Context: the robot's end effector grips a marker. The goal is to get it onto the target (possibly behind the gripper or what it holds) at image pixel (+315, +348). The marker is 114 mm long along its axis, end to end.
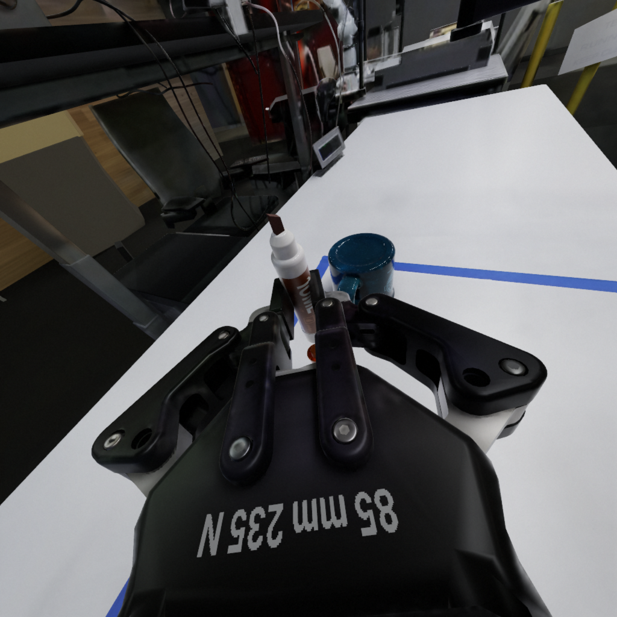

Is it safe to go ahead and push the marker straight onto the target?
Not yet. Swing the marker's rear end 9° to the far side, pivoting on its lower end. Move the marker 4.2 mm left and 2.1 mm to the near side. Then slide it straight on.
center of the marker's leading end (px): (315, 333)
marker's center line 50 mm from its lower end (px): (303, 299)
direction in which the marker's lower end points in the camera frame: [0.19, 0.54, 0.82]
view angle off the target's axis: 33°
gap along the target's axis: 18.7 mm
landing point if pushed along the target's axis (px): (319, 345)
